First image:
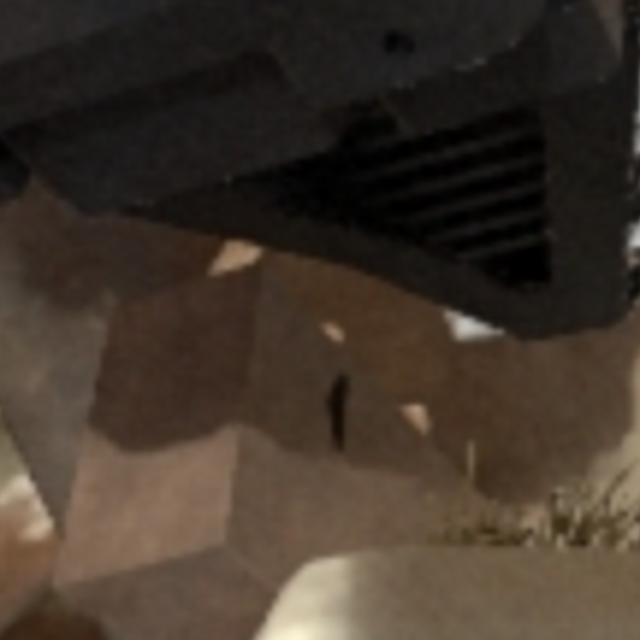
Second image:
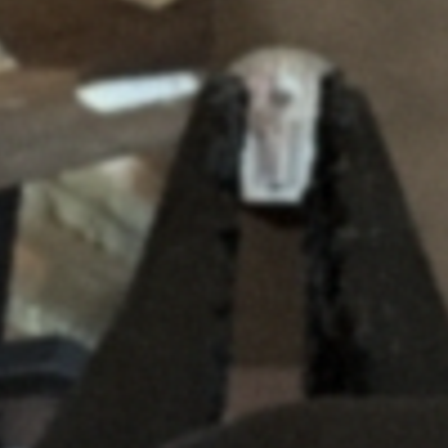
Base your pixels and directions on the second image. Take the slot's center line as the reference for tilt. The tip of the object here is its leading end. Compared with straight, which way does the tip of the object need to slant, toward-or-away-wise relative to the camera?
Away from the camera
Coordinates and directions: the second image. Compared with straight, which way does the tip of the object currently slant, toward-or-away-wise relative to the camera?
Toward the camera
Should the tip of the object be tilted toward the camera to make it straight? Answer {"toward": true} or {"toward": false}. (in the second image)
{"toward": false}
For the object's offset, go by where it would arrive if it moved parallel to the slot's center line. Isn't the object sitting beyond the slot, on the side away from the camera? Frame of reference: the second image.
No
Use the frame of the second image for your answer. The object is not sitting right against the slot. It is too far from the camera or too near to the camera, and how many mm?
Too near to the camera, by 9.4 mm.
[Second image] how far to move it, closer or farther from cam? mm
farther, 9.4 mm
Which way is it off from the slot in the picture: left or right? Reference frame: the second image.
Left
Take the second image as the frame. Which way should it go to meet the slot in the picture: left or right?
Right
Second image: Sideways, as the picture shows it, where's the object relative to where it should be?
Too far left
